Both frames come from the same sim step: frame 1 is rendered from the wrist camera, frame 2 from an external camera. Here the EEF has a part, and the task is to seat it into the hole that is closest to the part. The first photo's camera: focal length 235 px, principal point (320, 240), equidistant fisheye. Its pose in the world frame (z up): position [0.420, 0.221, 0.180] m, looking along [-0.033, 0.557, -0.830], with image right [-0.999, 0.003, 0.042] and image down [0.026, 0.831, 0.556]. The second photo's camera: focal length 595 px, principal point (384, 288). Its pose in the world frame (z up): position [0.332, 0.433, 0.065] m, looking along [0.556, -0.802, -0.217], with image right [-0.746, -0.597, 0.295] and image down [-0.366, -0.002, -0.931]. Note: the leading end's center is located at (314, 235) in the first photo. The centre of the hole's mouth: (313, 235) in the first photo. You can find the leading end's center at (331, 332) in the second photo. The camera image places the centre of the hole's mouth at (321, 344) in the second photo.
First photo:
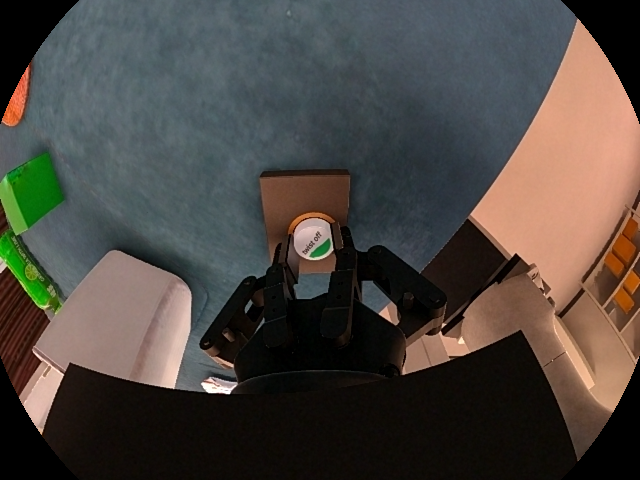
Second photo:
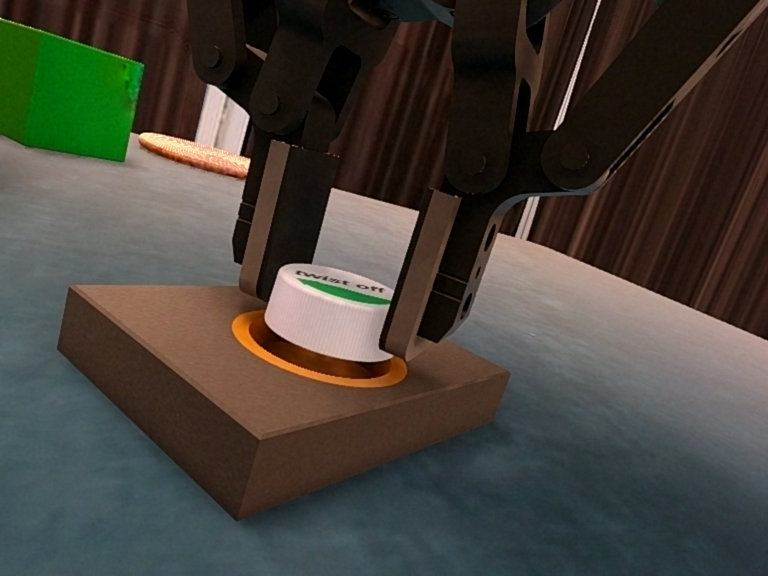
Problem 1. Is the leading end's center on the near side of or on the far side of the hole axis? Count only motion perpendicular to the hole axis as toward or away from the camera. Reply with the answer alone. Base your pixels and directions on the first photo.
Near side
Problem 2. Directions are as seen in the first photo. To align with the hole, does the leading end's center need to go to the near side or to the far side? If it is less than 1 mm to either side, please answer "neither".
Far side
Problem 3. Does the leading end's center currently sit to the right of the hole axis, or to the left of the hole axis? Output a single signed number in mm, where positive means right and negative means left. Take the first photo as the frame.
0
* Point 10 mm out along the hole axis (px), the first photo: (314, 242)
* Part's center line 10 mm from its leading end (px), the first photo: (314, 242)
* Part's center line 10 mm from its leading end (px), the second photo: (342, 294)
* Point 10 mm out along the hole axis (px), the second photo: (333, 306)
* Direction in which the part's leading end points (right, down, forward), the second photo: [-0.28, 0.93, 0.22]
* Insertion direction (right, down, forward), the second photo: [-0.29, 0.93, 0.22]
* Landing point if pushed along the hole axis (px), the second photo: (327, 344)
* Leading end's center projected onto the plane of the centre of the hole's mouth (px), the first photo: (314, 233)
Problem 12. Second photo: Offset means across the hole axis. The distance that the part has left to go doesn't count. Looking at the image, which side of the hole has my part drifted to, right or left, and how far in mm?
Right, 1 mm
